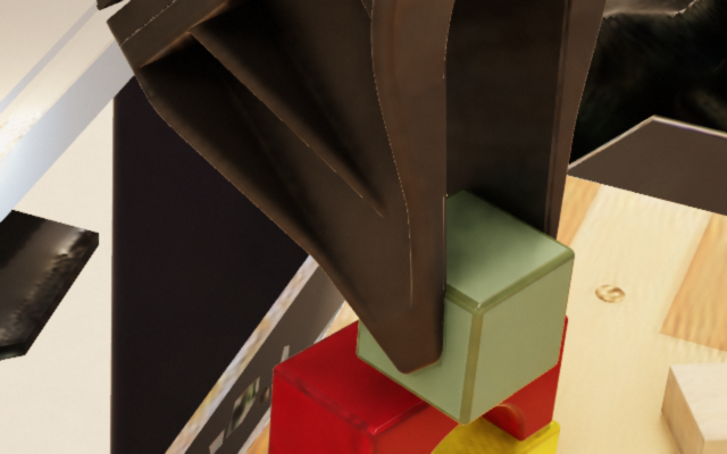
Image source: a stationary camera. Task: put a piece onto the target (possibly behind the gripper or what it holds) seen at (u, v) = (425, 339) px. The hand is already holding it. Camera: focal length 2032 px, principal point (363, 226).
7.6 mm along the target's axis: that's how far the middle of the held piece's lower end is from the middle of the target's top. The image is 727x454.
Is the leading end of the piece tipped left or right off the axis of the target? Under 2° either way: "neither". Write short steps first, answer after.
Leading end at (456, 362)
20 mm back along its center line: (467, 281)
If it were straight, that would be at (467, 280)
The difference has a component of 0.0 px left
At about 5.19 px/mm, that's 0.0 / 5.19 = 0.0 mm
Its upper end leans asin(0.0 / 20) = 0° that way
So: neither
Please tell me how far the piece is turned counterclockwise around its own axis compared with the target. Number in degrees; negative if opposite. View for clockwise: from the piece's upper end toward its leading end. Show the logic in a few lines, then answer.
Across its leading end, its midline runs from (402, 327) to (513, 398)
Matched to the target, that would run from (402, 327) to (512, 398)
So it's rolled about 0°
So: 0
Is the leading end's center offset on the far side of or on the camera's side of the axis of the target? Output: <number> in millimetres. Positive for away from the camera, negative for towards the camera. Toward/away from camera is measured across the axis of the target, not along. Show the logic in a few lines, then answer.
Leading end at (456, 362), target at (425, 339)
Gap along the axis ≈ 7.6 mm
Pushed straight on, it lands at (452, 392)
Its miss has a component of 49.2 px towards the camera
Scale that way ≈ 2.97 px/mm
Offset = 49.2 / 2.97 = 16.6 mm
So: -16.6
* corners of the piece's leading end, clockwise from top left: (352, 358), (450, 299), (560, 366), (464, 431)
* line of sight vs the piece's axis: 52°
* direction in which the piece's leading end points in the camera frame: [-0.07, 0.82, 0.57]
